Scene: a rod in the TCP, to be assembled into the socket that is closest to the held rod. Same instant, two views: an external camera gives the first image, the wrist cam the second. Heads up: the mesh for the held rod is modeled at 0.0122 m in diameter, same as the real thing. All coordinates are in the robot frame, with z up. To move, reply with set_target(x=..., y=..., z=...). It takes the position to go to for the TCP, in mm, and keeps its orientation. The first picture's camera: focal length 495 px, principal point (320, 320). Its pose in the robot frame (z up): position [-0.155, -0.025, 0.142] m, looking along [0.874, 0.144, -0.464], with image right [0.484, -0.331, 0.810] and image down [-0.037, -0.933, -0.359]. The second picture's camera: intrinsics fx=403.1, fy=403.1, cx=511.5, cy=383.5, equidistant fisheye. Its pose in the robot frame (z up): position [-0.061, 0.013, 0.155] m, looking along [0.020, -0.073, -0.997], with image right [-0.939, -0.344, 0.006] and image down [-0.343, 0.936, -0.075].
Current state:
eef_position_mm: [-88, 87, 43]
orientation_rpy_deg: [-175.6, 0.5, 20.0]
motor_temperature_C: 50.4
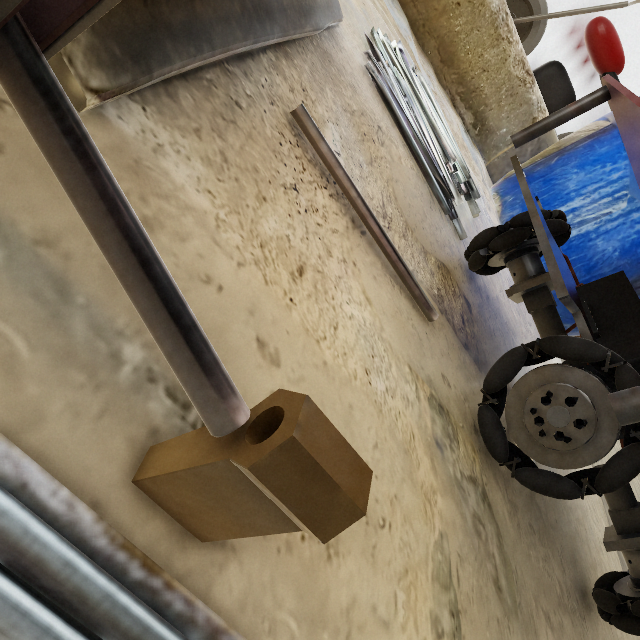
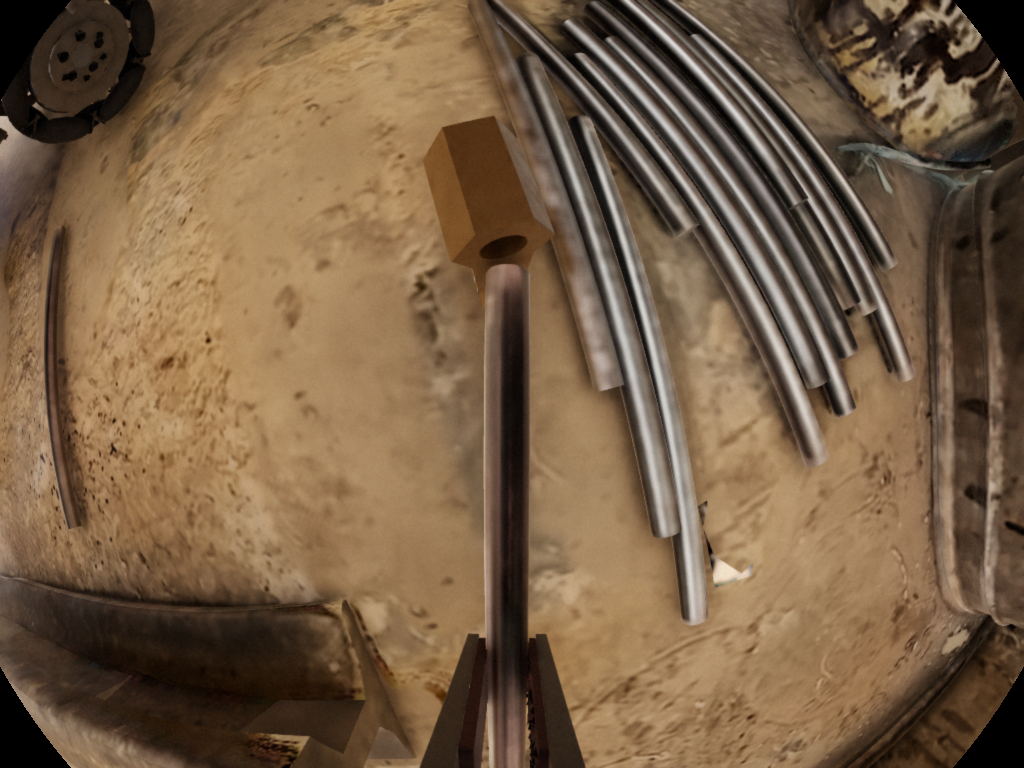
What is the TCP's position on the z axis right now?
43 mm

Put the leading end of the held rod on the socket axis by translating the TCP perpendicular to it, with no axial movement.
set_target(x=-88, y=87, z=52)
